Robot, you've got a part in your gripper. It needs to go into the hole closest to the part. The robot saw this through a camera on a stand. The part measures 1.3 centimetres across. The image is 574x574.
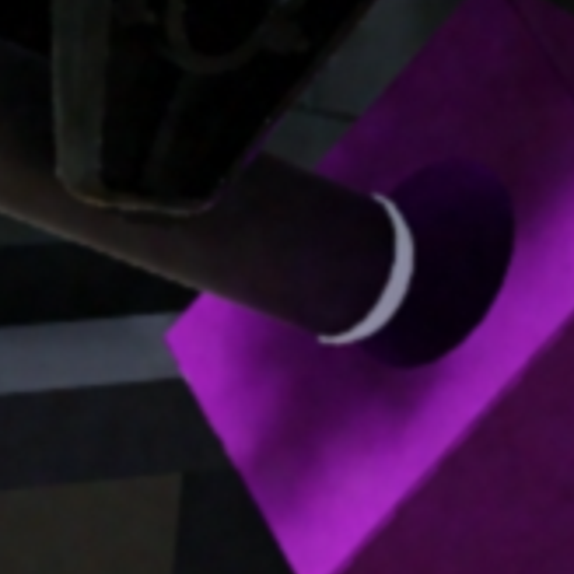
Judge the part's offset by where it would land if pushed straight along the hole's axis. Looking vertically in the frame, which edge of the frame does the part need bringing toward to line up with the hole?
The top edge
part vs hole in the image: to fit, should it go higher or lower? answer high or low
high
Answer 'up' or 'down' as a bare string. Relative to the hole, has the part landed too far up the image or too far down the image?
down
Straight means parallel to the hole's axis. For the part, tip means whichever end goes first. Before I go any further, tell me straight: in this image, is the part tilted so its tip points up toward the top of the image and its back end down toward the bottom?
Yes
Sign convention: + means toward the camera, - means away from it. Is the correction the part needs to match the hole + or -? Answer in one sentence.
The correction is +.
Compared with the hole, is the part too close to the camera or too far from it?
Too far
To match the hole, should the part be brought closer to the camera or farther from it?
Closer
